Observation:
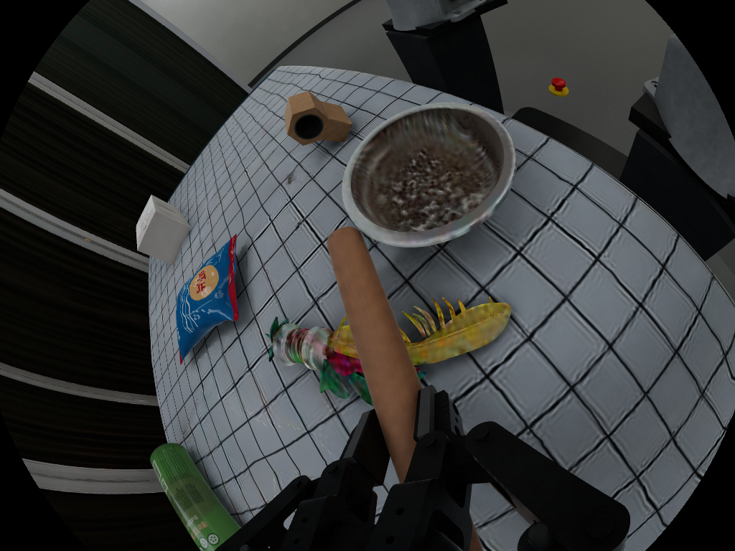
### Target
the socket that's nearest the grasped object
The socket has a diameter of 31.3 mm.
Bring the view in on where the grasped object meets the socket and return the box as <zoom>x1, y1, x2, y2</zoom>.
<zoom>200, 70, 550, 420</zoom>
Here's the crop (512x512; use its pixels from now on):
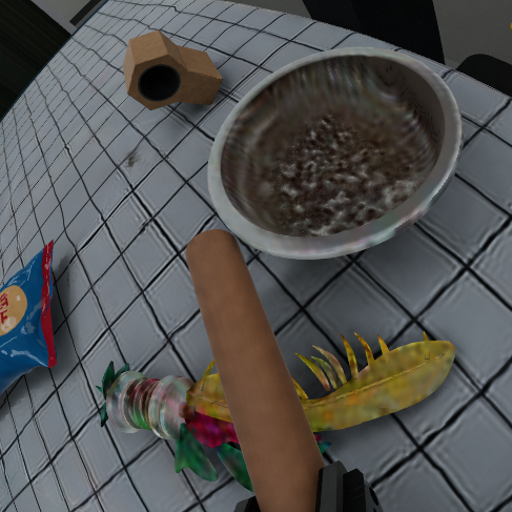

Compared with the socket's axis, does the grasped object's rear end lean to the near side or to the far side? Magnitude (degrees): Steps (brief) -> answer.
If it were straight, the grasped object would be seen about 53° from end-on
It's seen about 46° from end-on
Its rear end leans 53 - 46 = 7° to the near side, so its leading end points to the far side
Final answer: 7° to the near side

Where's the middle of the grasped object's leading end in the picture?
(211, 248)

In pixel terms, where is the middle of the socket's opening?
(159, 83)

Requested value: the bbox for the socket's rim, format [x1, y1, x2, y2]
[139, 66, 178, 99]

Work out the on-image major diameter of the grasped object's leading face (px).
53

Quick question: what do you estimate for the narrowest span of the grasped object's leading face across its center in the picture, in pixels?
37

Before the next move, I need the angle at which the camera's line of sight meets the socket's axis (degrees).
28

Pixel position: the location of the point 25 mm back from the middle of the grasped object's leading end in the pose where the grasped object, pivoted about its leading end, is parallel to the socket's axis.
(224, 290)

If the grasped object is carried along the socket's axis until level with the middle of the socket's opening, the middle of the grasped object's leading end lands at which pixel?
(158, 83)

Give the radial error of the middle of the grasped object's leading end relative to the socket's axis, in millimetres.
0.5
